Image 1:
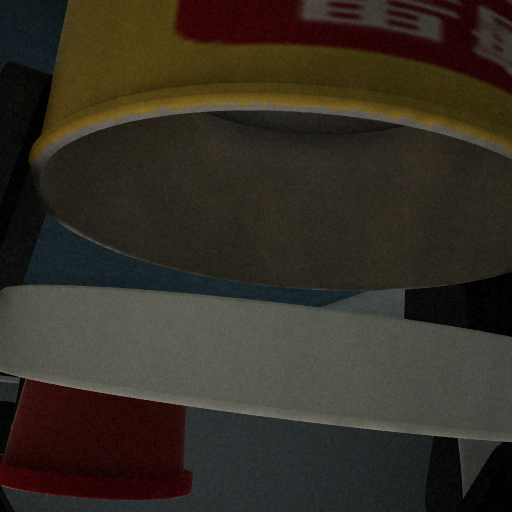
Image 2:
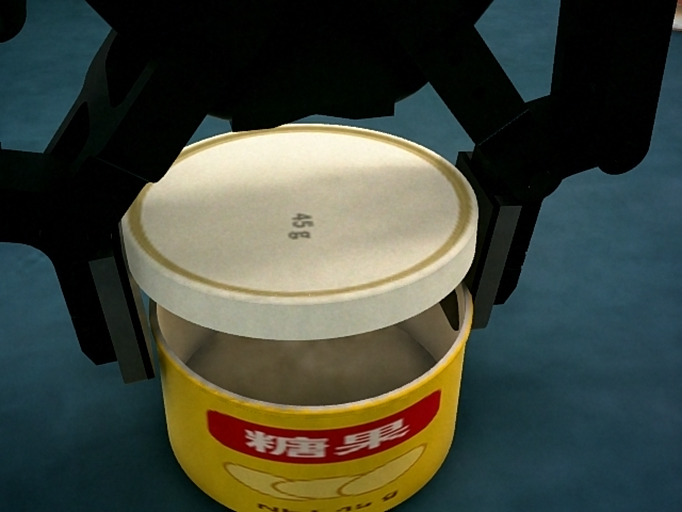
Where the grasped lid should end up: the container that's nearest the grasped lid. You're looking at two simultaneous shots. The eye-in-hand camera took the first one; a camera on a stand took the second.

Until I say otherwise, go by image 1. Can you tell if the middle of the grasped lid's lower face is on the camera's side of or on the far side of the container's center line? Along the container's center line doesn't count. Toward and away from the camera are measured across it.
Far side

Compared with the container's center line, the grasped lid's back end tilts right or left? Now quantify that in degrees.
Left, 2 deg

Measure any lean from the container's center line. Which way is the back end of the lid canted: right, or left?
It's canted left.

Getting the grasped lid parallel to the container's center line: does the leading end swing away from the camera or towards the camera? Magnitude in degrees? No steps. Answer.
Away, 5 deg
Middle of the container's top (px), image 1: (293, 234)
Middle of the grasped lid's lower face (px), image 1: (283, 331)
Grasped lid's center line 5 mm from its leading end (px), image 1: (279, 367)
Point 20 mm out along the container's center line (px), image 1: (281, 379)
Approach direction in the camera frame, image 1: [0.10, -0.96, 0.26]
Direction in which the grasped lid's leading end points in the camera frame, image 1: [0.12, -0.98, 0.18]
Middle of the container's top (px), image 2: (311, 293)
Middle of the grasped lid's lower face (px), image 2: (301, 234)
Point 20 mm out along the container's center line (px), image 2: (311, 220)
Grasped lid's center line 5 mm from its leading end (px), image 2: (301, 214)
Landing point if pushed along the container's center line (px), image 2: (302, 281)
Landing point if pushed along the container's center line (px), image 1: (290, 244)

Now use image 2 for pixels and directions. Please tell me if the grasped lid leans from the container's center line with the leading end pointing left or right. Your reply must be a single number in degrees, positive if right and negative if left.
1

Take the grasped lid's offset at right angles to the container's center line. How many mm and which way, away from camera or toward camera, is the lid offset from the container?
4.3 mm away from the camera.

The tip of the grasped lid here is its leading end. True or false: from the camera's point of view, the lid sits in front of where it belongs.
False
